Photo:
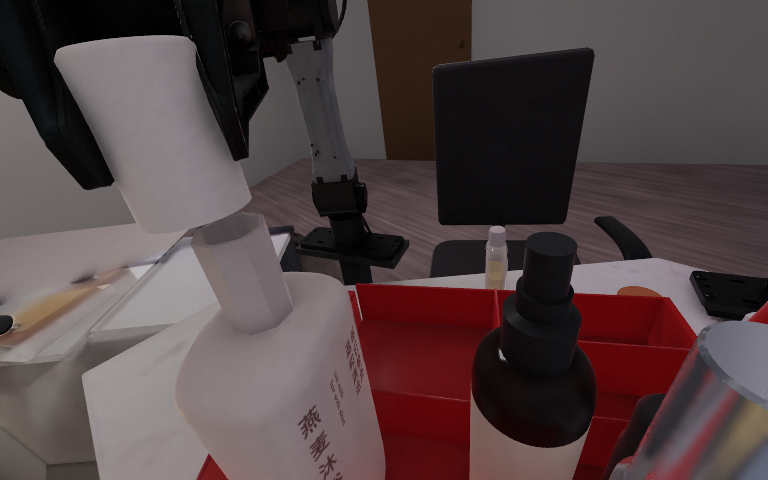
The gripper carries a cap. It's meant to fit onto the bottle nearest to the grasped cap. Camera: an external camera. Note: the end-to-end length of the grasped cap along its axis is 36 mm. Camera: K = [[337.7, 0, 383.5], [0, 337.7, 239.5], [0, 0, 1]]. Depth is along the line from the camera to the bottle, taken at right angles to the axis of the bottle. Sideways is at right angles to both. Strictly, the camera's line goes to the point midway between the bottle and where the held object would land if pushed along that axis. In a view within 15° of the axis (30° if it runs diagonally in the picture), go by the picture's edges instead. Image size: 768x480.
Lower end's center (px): x=198, y=209
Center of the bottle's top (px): x=228, y=228
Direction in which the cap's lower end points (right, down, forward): [0.14, 0.88, 0.46]
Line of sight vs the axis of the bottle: 67°
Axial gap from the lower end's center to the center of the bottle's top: 10 mm
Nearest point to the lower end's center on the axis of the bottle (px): x=215, y=197
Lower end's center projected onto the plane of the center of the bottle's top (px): x=213, y=242

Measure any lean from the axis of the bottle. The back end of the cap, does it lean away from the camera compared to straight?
Yes

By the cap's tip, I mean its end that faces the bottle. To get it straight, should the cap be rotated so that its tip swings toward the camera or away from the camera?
Away from the camera

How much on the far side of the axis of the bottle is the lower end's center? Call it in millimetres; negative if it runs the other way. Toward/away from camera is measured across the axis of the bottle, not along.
-6

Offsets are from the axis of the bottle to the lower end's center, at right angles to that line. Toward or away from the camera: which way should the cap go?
Away from the camera

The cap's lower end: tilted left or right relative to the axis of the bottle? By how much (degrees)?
1° left
